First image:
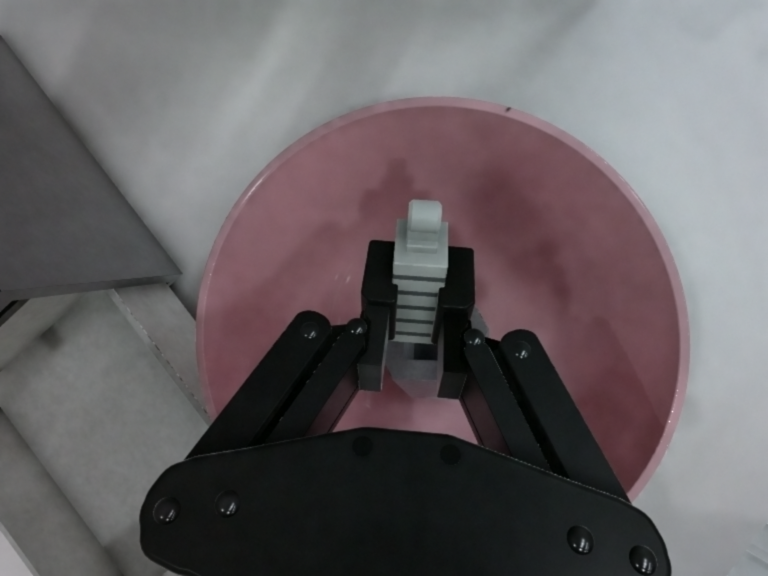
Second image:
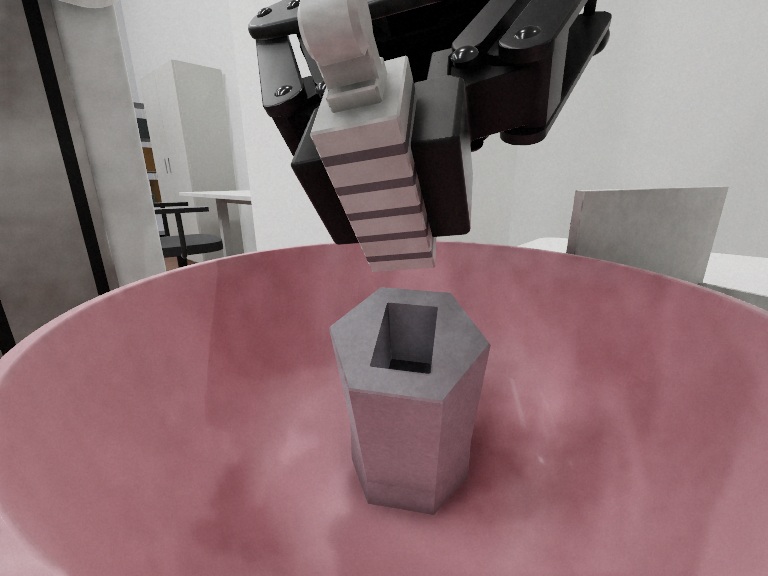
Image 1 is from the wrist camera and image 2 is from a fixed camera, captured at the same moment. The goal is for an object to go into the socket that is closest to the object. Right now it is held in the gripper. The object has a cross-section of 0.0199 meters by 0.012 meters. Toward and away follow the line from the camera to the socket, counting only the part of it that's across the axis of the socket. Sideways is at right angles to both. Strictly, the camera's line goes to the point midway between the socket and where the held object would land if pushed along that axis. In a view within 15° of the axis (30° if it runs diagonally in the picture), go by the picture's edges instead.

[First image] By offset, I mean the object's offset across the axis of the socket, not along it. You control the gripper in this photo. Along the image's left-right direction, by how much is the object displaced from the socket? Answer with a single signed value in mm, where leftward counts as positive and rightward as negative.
+1.4 mm
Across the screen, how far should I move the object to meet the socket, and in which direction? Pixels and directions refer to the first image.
1.4 mm to the right
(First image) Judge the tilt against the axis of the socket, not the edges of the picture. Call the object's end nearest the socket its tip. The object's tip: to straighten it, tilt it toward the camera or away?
Away, by 14°.
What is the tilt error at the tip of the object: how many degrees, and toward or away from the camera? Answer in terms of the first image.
14° toward the camera
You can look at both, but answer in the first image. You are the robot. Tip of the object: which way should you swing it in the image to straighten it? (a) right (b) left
a
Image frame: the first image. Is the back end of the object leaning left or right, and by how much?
Right, 17°
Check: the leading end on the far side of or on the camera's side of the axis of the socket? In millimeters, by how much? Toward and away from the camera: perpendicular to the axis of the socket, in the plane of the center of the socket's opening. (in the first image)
Camera's side, 2.4 mm
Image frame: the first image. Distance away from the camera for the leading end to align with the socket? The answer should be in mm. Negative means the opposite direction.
+2.4
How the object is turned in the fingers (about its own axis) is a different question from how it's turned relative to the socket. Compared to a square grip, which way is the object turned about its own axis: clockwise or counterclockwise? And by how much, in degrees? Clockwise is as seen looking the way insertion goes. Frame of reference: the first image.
Counterclockwise, 1 degree
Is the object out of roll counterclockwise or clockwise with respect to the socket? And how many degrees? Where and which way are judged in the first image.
Counterclockwise, 1 degree
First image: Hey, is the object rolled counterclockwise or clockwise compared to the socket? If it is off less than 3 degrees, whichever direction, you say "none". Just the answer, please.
none
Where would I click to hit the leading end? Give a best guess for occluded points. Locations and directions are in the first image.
(413, 311)
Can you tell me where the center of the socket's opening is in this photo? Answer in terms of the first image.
(426, 326)
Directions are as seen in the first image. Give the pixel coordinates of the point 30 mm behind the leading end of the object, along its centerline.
(422, 235)
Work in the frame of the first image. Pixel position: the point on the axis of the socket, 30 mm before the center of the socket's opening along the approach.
(413, 299)
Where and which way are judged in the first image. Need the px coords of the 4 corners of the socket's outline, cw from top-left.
(406, 294), (448, 295), (446, 360), (403, 359)
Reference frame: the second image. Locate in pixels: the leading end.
(407, 228)
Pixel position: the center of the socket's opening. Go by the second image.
(406, 334)
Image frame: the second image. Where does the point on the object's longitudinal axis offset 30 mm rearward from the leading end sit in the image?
(354, 77)
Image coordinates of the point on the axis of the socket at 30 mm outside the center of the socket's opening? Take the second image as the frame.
(403, 225)
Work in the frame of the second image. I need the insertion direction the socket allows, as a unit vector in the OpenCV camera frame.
[0.06, 0.77, 0.64]
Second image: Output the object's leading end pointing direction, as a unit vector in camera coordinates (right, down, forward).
[0.28, 0.51, 0.81]
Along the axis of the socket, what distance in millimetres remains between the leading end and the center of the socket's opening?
27.6 mm
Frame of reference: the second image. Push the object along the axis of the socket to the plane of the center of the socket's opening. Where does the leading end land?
(408, 326)
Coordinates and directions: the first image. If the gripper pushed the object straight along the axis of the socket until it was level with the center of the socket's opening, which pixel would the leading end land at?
(425, 335)
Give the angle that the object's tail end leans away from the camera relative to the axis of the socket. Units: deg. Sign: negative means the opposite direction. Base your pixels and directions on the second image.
-18
